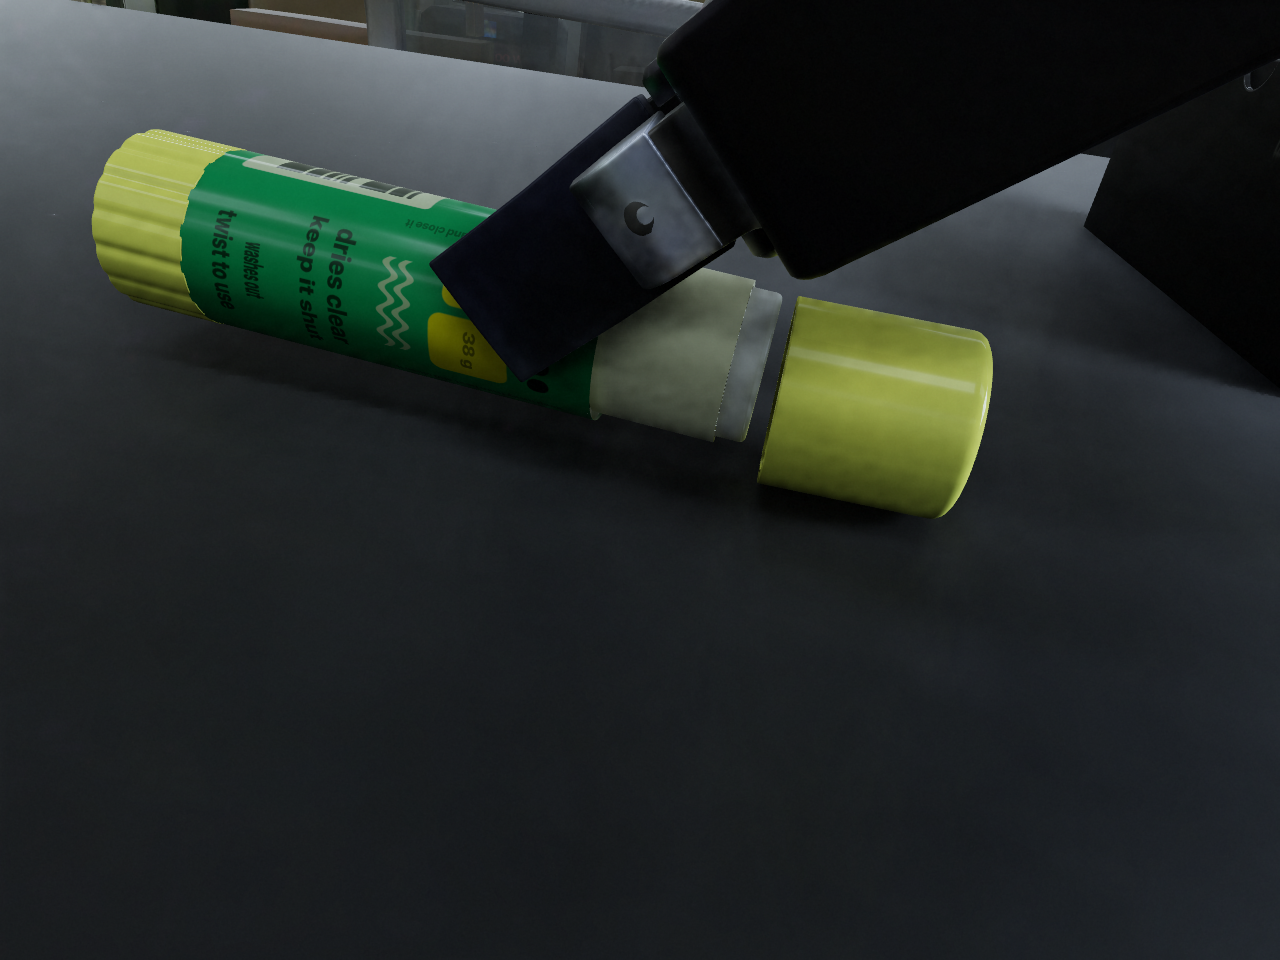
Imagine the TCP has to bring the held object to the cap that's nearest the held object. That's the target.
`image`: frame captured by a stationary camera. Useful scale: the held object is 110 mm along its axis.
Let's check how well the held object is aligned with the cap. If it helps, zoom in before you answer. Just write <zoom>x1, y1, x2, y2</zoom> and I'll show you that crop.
<zoom>320, 0, 990, 670</zoom>
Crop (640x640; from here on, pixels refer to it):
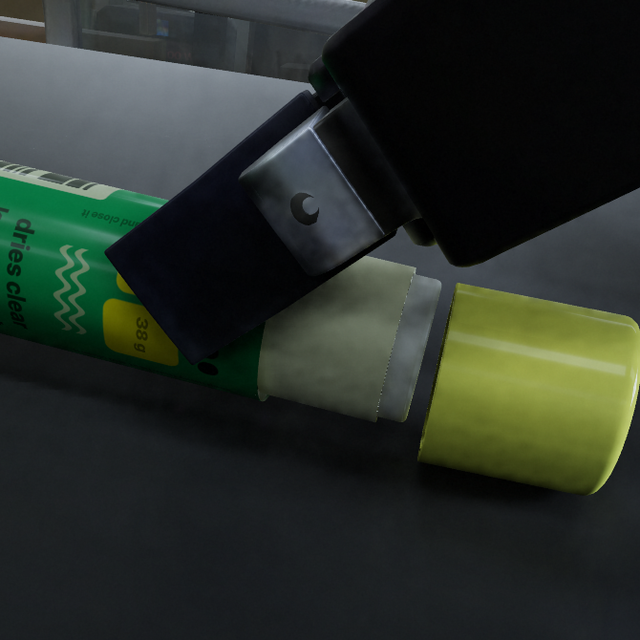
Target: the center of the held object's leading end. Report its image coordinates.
(423, 353)
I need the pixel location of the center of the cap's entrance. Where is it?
(436, 373)
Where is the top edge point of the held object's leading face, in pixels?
(443, 281)
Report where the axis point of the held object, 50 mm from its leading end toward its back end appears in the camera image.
(148, 284)
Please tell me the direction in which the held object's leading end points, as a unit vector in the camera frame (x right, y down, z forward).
[0.96, 0.26, -0.10]
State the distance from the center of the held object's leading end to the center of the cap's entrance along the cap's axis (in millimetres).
2.8 mm
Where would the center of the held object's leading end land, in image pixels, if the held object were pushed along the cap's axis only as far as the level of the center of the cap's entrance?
(440, 356)
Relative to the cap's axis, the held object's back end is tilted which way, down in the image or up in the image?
Up
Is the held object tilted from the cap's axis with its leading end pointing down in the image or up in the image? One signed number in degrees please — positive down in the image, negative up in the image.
3
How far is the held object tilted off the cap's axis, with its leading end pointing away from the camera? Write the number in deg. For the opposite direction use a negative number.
0
